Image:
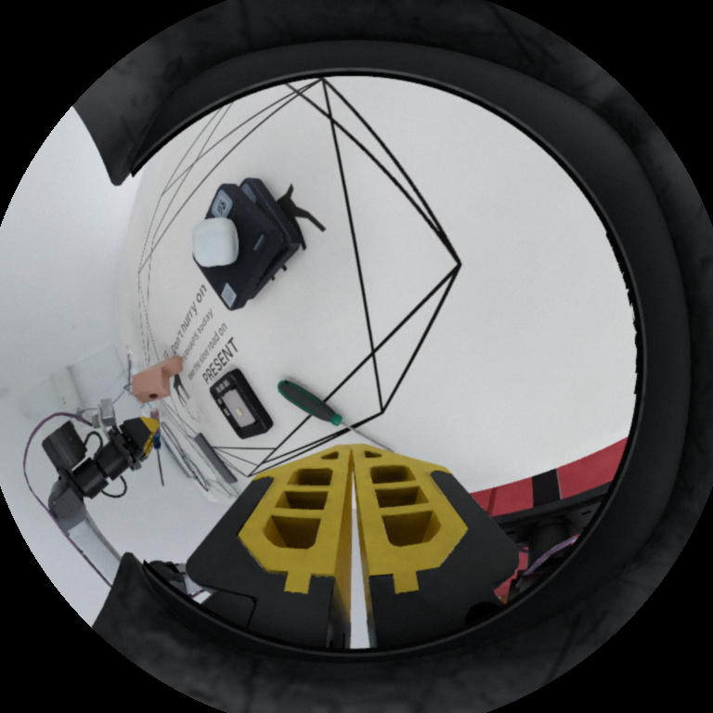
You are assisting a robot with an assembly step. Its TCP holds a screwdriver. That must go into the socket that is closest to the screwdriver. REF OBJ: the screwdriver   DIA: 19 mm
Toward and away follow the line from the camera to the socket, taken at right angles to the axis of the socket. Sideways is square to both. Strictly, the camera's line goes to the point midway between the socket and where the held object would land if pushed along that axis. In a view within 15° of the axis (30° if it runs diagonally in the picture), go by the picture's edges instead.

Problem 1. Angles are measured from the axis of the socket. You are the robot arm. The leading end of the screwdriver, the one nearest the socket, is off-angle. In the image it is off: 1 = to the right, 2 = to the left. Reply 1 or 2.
1
